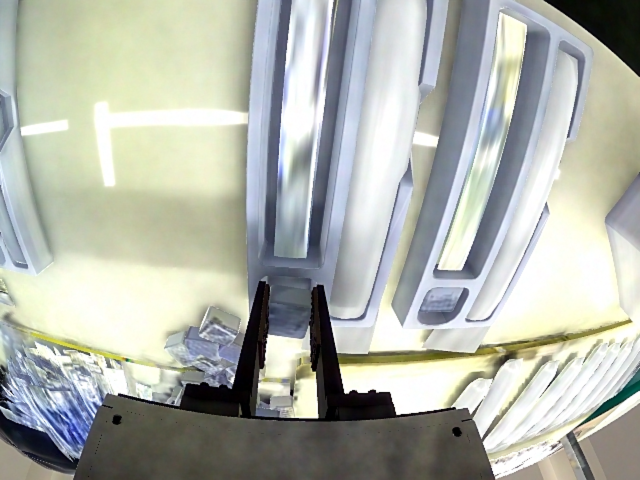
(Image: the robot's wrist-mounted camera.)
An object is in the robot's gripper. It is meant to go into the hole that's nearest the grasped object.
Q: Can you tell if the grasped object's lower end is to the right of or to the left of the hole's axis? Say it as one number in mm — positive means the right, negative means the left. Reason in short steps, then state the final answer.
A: Leading end at x=288, y=302, hole at x=288, y=298
Gap along the axis ≈ 4.5 mm
Pushed straight in, it lands at x=288, y=298
Its miss has a component of 0.8 px to the right
Scale that way ≈ 1.49 px/mm
Offset = 0.8 / 1.49 = 0.5 mm
Answer: 0.5
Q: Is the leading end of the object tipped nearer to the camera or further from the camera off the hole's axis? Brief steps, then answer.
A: If it were straight, the object would be seen about 44° from end-on
It's seen about 46° from end-on
Its tail end leans 46 - 44 = 2° further from the camera, so its leading end points nearer to the camera
Answer: Nearer
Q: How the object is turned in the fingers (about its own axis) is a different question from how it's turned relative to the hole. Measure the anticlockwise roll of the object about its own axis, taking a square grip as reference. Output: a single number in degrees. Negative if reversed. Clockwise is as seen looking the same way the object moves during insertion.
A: -7
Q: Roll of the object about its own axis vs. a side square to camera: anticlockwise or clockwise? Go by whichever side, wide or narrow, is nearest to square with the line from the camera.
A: Clockwise
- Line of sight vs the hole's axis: 43°
